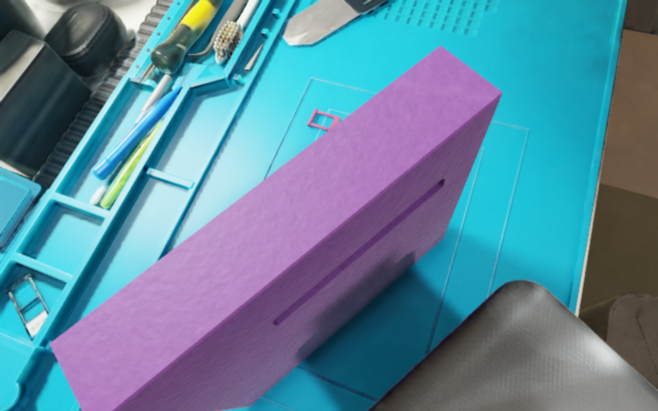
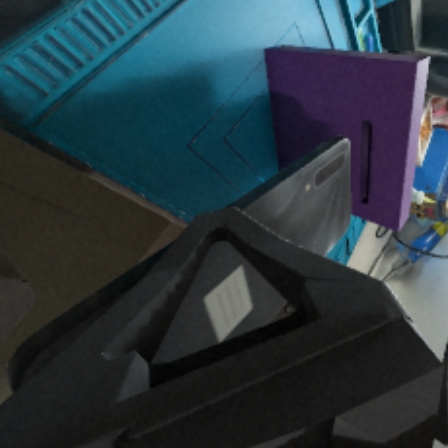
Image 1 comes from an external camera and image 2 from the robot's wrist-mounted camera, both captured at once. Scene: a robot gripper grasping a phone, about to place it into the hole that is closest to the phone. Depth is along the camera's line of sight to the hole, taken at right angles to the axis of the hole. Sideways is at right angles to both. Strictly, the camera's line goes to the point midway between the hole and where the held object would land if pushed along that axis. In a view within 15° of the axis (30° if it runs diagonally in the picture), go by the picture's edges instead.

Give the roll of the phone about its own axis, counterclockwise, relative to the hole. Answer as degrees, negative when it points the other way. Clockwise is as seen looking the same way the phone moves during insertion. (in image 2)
1

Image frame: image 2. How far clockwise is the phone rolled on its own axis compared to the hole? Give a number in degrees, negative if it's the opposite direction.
-1

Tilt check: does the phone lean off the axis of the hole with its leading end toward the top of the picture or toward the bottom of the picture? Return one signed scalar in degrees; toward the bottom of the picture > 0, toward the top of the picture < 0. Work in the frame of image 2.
0

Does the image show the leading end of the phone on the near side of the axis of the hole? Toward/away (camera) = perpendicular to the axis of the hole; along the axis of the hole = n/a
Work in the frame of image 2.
Yes

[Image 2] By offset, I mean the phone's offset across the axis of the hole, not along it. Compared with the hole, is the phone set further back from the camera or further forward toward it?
Further forward
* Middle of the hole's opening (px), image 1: (362, 249)
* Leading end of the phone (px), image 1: (430, 350)
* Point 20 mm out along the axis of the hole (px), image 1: (403, 294)
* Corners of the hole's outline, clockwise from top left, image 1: (270, 322), (446, 175), (442, 186), (276, 326)
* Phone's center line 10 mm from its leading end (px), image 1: (456, 379)
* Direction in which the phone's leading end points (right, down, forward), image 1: [-0.63, -0.68, 0.37]
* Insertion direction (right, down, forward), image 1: [-0.63, -0.68, 0.37]
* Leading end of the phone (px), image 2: (347, 182)
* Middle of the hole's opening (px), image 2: (365, 165)
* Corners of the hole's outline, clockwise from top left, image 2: (361, 119), (372, 121), (368, 205), (359, 202)
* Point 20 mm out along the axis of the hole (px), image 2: (353, 176)
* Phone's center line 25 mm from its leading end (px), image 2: (326, 201)
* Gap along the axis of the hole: 38 mm
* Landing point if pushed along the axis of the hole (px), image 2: (371, 160)
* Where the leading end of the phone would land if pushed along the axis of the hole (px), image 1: (347, 257)
